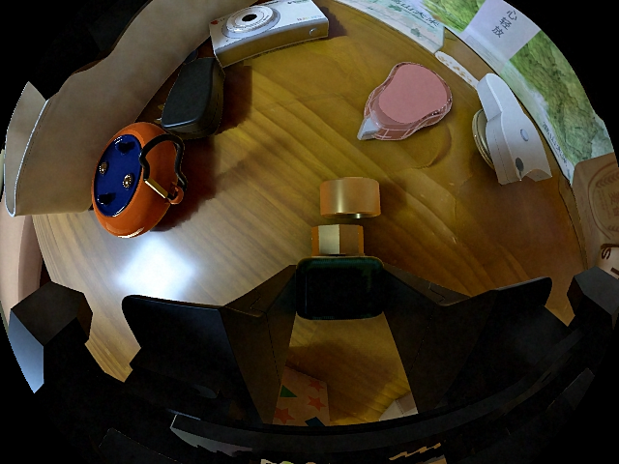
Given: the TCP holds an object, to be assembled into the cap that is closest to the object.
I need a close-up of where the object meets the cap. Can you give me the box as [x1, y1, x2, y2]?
[270, 180, 430, 340]
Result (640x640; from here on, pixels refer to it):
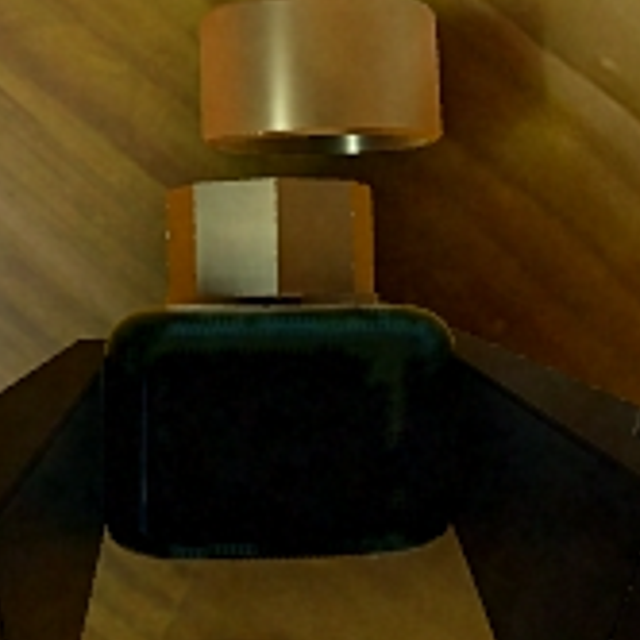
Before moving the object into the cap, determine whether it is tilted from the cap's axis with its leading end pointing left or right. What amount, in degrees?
0 degrees
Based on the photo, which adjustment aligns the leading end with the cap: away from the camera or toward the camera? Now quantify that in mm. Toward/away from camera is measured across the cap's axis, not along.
Hard to tell from this view: probably between 2.0 mm toward and 21.0 mm away. I'd look again from closer, or from another side.
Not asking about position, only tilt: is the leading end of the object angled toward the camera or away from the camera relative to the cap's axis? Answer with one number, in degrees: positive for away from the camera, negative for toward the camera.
+5
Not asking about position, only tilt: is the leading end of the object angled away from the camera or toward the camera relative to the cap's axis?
away
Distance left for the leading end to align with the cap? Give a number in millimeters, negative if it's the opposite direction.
-6.8
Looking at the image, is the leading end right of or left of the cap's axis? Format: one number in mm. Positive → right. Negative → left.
-6.8
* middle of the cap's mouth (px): [322, 145]
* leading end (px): [269, 186]
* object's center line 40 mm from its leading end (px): [270, 505]
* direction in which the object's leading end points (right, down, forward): [0.00, -0.99, 0.10]
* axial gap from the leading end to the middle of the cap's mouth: 5.2 mm
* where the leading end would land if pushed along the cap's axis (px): [268, 144]
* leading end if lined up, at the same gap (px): [323, 185]
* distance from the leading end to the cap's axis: 7.2 mm
